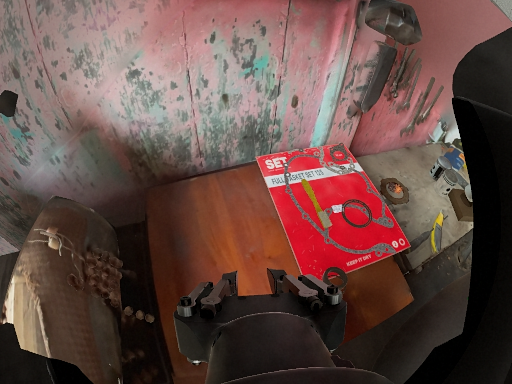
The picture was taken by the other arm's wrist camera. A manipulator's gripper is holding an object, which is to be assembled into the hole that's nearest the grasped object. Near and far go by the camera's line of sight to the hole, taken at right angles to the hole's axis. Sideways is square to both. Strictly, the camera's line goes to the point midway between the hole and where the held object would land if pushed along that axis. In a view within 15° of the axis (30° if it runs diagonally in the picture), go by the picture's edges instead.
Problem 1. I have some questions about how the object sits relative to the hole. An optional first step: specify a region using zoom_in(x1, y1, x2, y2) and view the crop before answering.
zoom_in(412, 140, 512, 240)
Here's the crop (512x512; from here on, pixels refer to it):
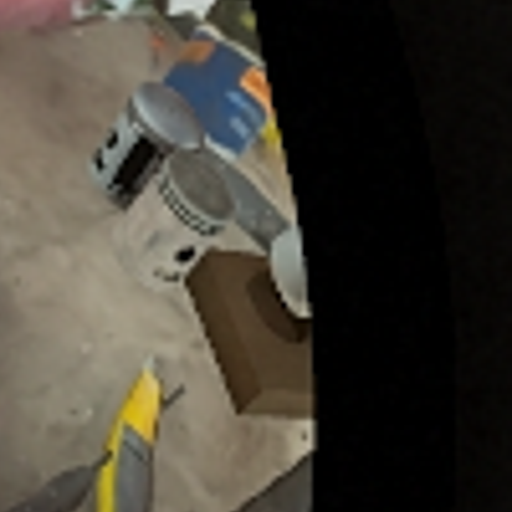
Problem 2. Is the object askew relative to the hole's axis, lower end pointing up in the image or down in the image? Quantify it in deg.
up, 10°
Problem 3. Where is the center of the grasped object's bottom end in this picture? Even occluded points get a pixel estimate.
[294, 280]
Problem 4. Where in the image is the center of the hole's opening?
[277, 306]
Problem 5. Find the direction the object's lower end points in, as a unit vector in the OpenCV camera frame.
[-0.10, 0.48, 0.87]
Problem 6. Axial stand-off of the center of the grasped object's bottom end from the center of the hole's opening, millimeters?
Can't tell exactly at this size: roughly 0 to 40 mm. A closer look would settle it.
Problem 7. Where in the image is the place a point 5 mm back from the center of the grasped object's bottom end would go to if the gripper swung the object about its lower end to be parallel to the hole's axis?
[299, 275]
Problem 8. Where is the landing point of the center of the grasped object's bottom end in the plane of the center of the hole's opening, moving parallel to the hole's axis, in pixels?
[272, 304]
